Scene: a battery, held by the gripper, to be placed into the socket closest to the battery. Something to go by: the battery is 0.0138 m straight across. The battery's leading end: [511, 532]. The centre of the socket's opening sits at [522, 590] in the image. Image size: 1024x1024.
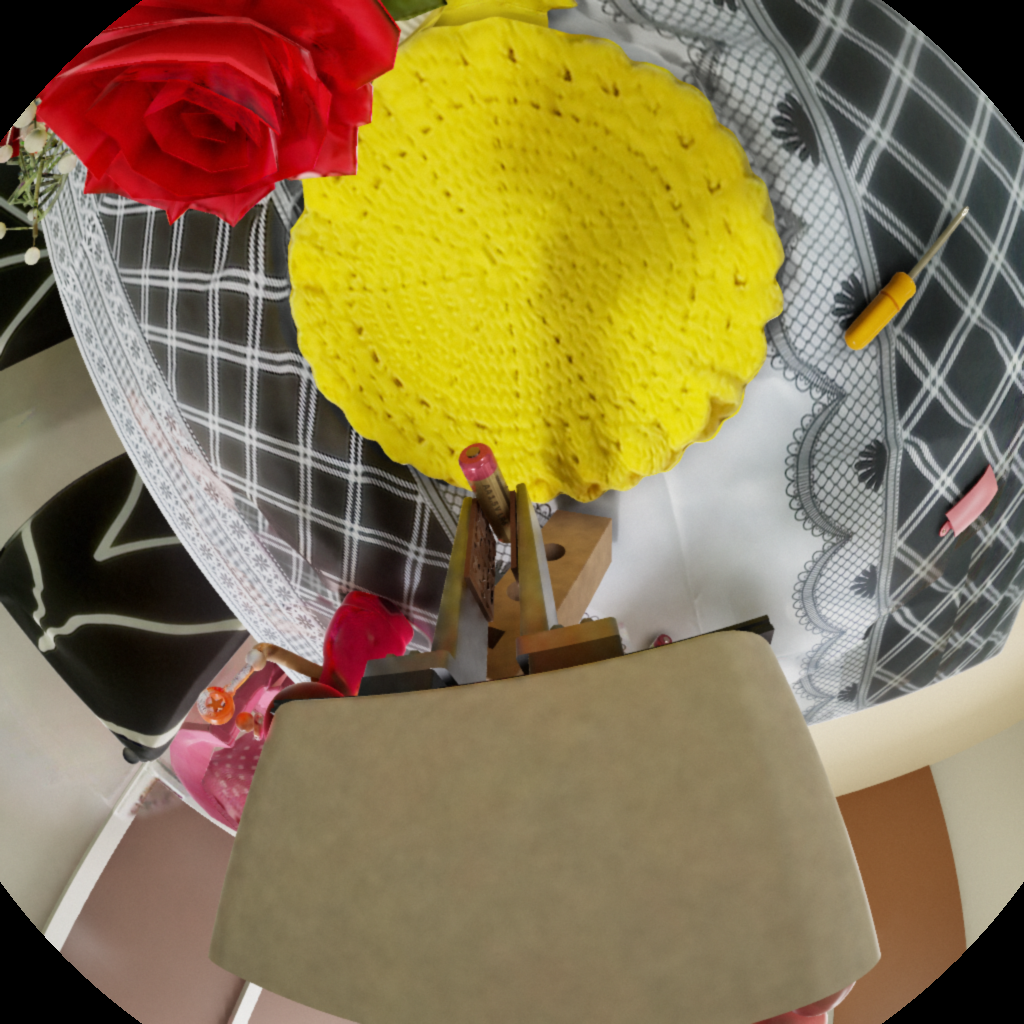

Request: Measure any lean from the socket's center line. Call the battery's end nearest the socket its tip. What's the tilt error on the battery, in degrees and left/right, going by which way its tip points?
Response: 11° right

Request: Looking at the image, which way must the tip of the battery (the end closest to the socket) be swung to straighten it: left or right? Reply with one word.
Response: left

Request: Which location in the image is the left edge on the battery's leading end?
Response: [496, 536]

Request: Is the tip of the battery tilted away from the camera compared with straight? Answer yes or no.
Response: yes

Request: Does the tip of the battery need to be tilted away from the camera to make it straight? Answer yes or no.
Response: no

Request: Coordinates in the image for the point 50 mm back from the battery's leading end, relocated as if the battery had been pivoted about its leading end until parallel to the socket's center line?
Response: [496, 428]

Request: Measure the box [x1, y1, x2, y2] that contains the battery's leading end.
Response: [496, 520, 525, 544]

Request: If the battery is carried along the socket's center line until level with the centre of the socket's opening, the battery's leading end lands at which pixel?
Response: [519, 591]

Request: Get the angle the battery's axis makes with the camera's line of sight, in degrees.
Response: 42 deg

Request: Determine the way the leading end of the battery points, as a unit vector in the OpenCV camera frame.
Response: [0.29, 0.64, 0.71]
